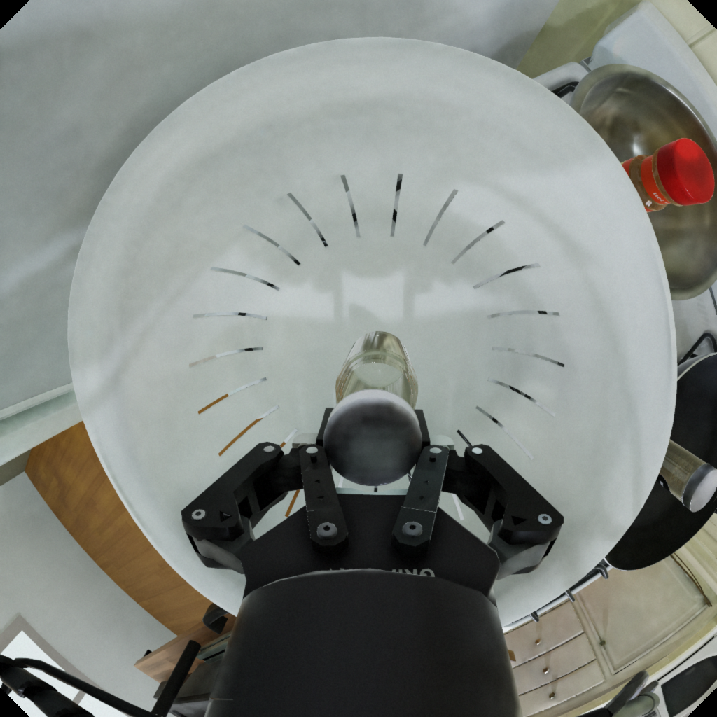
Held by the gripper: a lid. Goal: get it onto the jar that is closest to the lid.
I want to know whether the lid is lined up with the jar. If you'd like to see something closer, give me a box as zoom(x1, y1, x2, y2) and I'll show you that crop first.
zoom(290, 350, 490, 550)
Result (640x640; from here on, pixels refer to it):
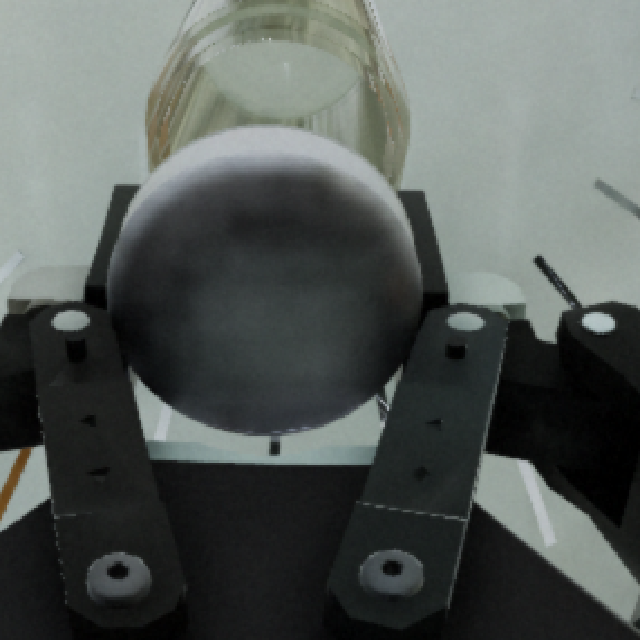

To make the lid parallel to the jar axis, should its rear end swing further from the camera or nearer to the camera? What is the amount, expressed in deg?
2° further

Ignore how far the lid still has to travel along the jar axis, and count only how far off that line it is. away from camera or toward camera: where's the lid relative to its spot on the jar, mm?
away from camera, 16.2 mm

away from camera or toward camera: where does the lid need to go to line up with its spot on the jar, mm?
toward camera, 16.2 mm
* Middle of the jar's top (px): (275, 156)
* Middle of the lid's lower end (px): (266, 266)
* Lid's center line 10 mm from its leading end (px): (264, 293)
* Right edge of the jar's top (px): (405, 164)
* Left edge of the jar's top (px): (145, 147)
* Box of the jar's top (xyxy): [147, 30, 405, 274]
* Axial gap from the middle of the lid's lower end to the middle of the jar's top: 3.5 mm
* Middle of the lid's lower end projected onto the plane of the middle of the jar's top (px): (266, 256)
